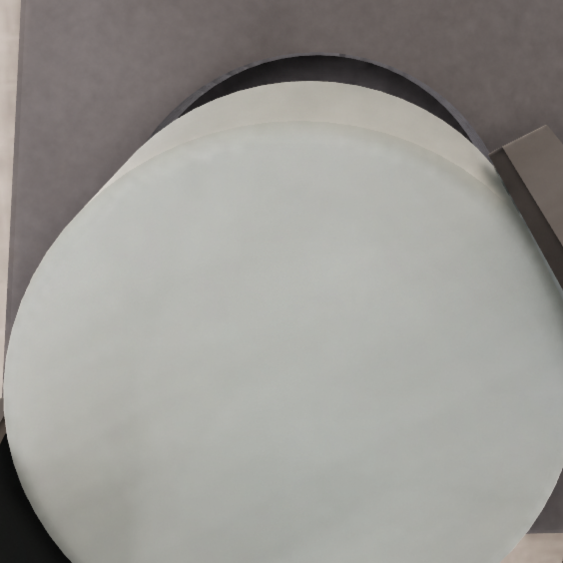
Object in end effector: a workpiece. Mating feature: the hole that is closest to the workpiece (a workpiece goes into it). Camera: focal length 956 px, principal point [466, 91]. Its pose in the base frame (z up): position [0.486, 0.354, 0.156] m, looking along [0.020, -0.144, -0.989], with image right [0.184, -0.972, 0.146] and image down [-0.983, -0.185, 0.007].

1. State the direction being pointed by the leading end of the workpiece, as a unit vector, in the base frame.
[0.18, 0.00, -0.98]

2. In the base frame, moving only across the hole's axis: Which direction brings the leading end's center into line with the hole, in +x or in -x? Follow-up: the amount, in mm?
+x, 2.6 mm

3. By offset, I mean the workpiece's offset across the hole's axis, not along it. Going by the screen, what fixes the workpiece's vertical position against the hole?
Bring it higher

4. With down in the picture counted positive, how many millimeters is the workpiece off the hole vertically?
2.5 mm

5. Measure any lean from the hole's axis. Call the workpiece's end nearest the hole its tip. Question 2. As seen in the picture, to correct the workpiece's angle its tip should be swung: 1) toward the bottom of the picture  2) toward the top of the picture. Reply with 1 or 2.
1

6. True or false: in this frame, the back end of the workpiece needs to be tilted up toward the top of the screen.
True

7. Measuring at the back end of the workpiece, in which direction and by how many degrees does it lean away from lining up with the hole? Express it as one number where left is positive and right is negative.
+1.9°

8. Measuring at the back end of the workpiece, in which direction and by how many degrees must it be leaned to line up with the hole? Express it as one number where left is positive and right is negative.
-1.9°

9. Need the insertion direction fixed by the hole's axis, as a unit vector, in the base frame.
[0.00, 0.00, -1.00]
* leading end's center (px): [312, 306]
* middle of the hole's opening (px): [317, 251]
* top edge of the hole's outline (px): [317, 52]
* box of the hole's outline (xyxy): [110, 53, 512, 450]
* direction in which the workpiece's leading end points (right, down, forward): [-0.11, -0.18, 0.98]

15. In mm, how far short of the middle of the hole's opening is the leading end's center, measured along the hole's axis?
Can't tell exactly when looking along the axis: roughly 18 to 32 mm. A side view would help.
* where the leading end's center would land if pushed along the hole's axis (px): [314, 270]
